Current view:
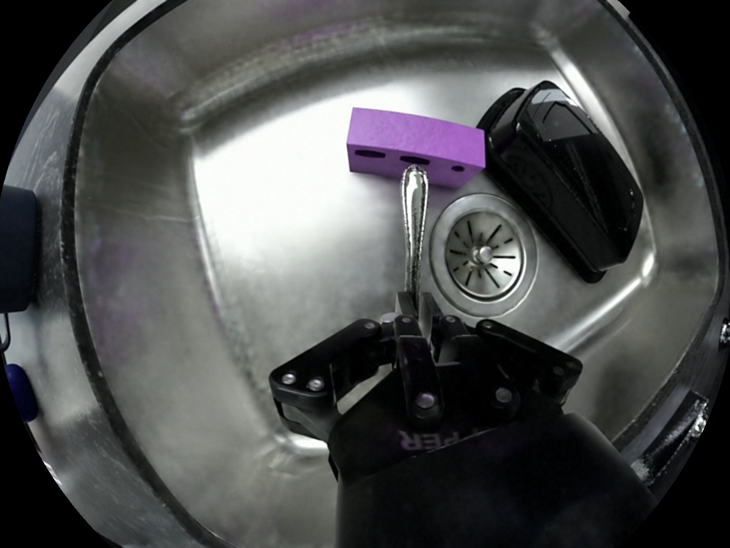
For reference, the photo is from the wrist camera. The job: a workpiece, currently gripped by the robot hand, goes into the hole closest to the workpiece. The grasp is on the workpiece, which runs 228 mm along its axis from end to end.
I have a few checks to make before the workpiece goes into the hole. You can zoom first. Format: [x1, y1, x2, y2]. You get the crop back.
[350, 130, 490, 270]
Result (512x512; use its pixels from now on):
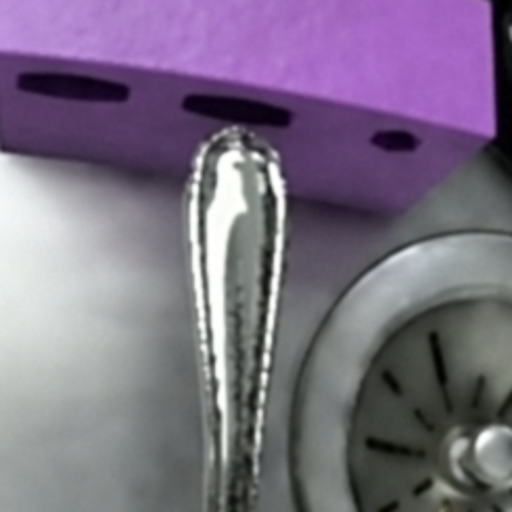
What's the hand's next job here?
Tilt the workpiece's tail end 5° to the left, pivoting on its leading end. Then push it straight in.
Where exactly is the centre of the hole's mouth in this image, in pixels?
(238, 110)
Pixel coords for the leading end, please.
(235, 130)
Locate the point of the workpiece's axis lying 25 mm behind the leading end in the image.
(236, 248)
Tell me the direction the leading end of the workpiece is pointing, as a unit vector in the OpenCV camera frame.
[0.04, -1.00, 0.00]
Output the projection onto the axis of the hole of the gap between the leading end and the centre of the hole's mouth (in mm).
5 mm
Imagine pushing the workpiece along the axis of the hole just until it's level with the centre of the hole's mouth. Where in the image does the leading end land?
(237, 110)
